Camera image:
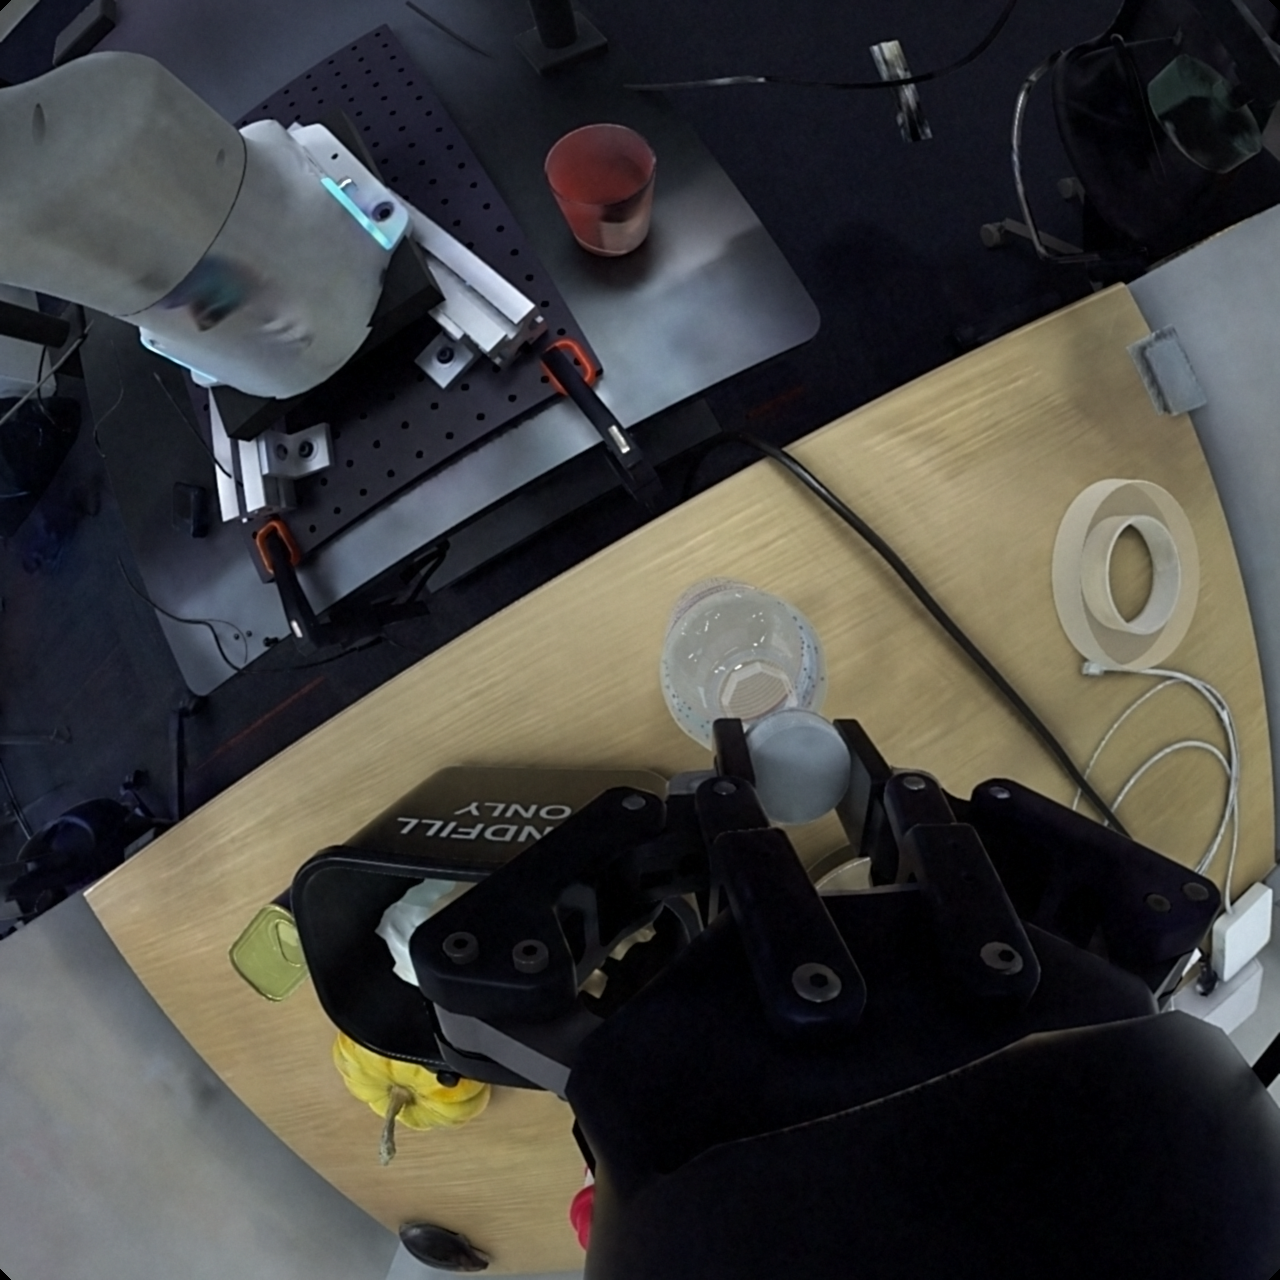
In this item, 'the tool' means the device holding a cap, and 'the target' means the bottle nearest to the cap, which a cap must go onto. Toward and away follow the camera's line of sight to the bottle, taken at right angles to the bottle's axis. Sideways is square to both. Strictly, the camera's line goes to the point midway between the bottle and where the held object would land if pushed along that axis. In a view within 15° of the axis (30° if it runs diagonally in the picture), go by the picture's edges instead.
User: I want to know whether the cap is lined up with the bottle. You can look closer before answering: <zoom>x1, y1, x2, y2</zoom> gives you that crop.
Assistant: <zoom>680, 590, 940, 850</zoom>
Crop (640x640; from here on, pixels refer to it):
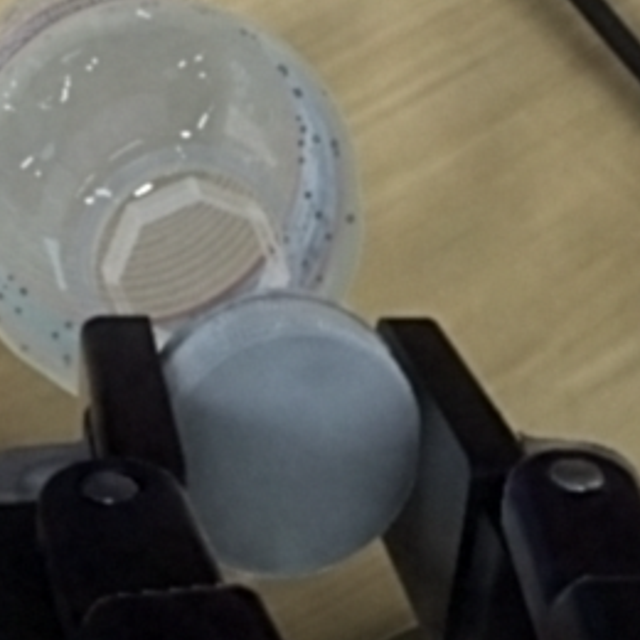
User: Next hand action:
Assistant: Move the cap 7.6 mm closer to the camera. Then slide it straight on.
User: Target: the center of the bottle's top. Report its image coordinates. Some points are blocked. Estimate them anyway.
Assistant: [199, 280]
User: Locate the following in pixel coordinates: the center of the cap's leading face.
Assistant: [270, 417]
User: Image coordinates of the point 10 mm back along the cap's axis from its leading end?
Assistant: [288, 449]
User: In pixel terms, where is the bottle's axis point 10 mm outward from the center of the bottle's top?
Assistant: [210, 300]
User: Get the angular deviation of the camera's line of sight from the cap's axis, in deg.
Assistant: 22
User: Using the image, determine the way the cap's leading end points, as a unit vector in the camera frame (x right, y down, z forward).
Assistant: [0.05, -0.13, 0.99]
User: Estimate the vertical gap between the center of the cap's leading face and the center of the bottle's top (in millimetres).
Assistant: 33.3
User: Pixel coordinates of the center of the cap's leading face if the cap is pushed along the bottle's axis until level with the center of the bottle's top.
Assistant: [224, 331]
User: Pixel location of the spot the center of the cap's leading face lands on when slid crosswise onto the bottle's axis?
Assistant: [241, 357]
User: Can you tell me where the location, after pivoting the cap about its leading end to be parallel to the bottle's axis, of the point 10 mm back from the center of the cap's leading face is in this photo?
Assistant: [287, 450]
